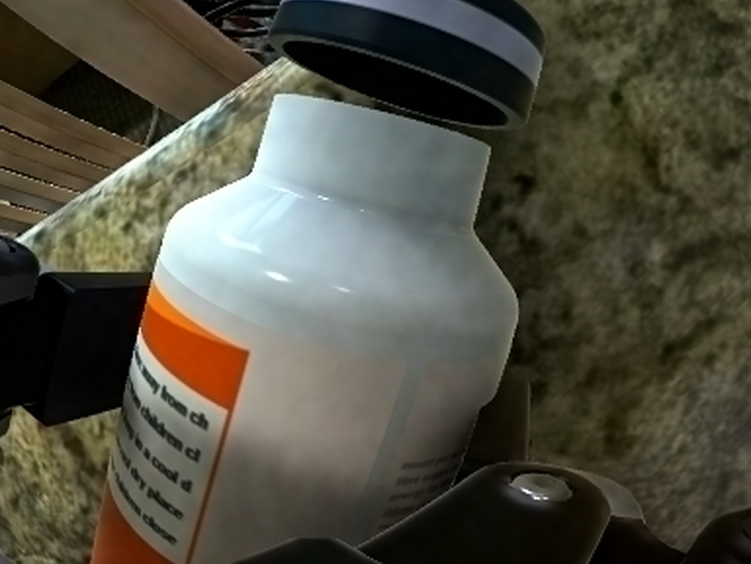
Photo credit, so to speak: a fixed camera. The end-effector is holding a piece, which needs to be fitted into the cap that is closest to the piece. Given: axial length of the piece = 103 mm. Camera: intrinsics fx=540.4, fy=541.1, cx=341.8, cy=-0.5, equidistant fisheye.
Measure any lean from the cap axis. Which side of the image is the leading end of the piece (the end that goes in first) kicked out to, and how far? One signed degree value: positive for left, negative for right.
5.0°
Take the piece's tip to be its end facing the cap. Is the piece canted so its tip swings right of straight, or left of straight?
Left
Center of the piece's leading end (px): (381, 126)
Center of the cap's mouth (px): (393, 88)
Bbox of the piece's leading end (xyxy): [274, 93, 490, 151]
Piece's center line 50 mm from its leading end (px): (292, 440)
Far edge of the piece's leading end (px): (378, 135)
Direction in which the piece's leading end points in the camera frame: [0.26, -0.92, 0.31]
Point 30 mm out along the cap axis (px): (323, 281)
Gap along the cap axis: 6.0 mm
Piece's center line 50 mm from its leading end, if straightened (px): (264, 429)
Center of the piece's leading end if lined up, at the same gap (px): (380, 126)
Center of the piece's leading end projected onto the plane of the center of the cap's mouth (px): (395, 87)
